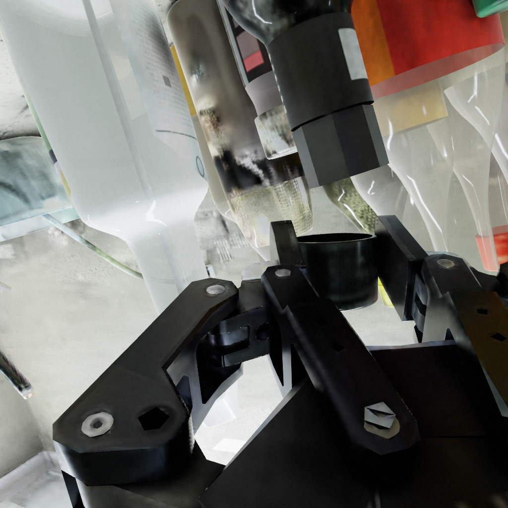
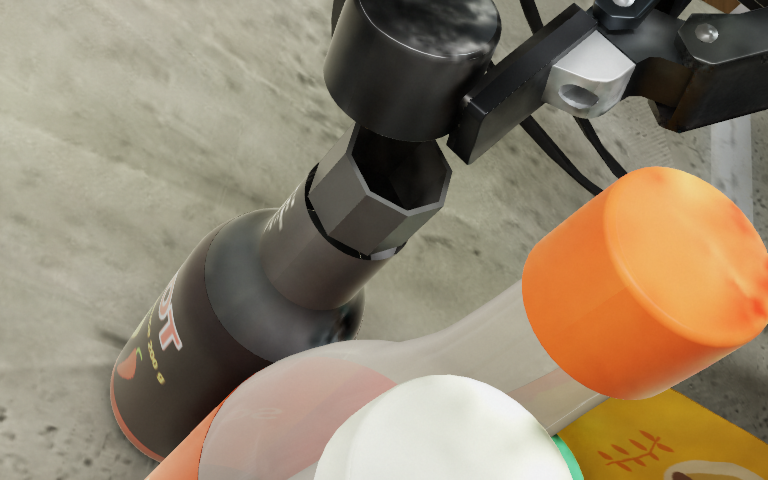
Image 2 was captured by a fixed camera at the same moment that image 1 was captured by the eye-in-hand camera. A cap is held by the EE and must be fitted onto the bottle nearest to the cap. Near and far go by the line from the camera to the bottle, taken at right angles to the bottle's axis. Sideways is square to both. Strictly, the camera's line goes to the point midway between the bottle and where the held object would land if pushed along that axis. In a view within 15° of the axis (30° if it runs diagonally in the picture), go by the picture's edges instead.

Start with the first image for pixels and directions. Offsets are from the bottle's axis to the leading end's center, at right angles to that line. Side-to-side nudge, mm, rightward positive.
12.1 mm
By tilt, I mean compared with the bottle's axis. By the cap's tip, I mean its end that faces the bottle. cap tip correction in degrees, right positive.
-14
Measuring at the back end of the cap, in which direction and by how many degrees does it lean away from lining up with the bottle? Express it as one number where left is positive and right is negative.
+14°
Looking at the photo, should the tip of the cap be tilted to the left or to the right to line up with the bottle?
To the left.
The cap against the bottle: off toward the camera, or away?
away
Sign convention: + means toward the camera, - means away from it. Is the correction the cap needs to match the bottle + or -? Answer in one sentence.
The correction is +.
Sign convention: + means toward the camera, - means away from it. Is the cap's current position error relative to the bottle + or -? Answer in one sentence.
The error is -.
